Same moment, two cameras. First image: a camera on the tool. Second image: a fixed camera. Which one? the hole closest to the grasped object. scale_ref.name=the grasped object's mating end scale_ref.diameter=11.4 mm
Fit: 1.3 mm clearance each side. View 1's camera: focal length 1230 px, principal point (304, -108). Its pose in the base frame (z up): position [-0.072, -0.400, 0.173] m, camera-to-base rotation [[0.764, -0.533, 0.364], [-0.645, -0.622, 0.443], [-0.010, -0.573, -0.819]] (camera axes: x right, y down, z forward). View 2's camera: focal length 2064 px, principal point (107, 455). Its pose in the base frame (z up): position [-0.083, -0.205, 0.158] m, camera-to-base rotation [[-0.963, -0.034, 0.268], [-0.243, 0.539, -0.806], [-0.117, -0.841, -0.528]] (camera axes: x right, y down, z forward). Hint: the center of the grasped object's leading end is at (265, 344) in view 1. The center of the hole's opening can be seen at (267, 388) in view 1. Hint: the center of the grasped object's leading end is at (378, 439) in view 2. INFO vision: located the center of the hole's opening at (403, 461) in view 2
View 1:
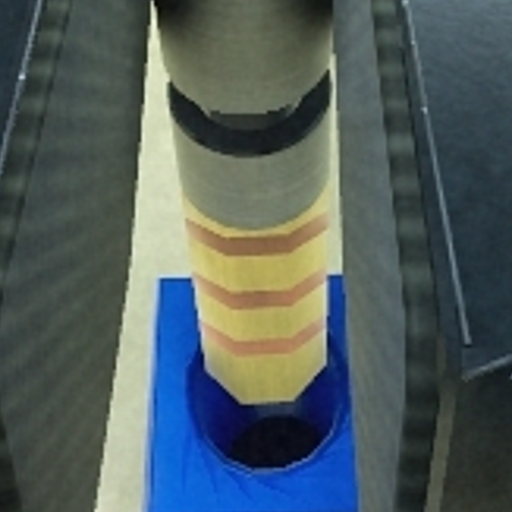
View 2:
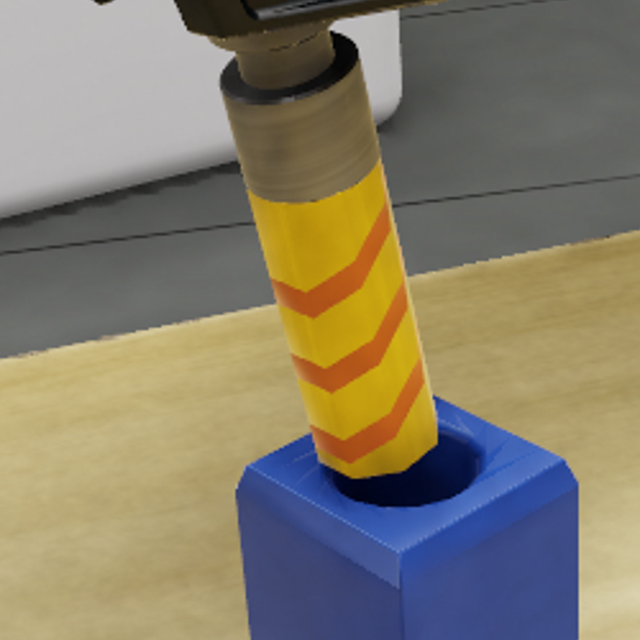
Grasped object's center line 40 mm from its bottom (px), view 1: (250, 94)
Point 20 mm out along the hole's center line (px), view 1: (259, 330)
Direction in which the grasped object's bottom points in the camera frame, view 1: [0.01, 0.71, 0.70]
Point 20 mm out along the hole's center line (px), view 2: (394, 280)
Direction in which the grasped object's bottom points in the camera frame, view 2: [0.26, 0.76, 0.60]
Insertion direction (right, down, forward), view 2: [0.12, 0.84, 0.53]
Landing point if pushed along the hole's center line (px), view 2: (380, 474)
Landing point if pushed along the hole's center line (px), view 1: (267, 355)
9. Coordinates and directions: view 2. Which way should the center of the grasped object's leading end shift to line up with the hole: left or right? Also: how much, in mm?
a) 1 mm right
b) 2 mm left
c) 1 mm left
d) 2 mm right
d
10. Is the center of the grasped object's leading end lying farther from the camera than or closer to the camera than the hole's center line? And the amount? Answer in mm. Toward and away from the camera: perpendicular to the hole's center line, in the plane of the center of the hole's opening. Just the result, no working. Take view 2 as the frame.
Closer, 2 mm
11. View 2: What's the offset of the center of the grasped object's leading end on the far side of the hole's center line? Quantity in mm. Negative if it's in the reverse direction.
-2
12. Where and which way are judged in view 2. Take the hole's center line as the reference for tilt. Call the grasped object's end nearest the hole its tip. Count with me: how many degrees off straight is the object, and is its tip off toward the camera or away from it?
7 degrees, away from the camera.
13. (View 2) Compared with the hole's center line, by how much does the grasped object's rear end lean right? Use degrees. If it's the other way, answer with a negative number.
-8
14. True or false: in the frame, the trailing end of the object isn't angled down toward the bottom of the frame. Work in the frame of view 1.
True
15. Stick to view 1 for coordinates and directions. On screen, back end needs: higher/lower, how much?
Lower, 10°
